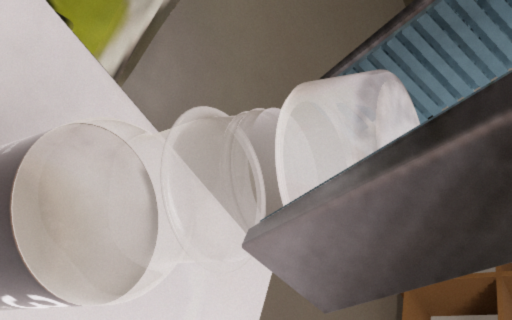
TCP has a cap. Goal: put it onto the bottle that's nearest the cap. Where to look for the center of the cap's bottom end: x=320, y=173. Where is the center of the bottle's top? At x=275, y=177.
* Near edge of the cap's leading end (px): x=275, y=182
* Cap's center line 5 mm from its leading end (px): x=340, y=170
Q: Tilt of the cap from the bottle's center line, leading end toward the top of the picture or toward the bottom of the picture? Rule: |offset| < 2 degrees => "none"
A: none
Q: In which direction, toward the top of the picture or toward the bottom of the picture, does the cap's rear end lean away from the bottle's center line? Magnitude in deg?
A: 1 degree down
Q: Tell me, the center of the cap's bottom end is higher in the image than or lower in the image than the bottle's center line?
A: Lower
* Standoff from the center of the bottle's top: 10 mm
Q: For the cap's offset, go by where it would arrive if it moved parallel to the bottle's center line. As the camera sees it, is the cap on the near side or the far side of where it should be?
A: the far side
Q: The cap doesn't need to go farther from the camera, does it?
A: No, it doesn't.
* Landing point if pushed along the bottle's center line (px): x=284, y=180
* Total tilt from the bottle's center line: 1 degree
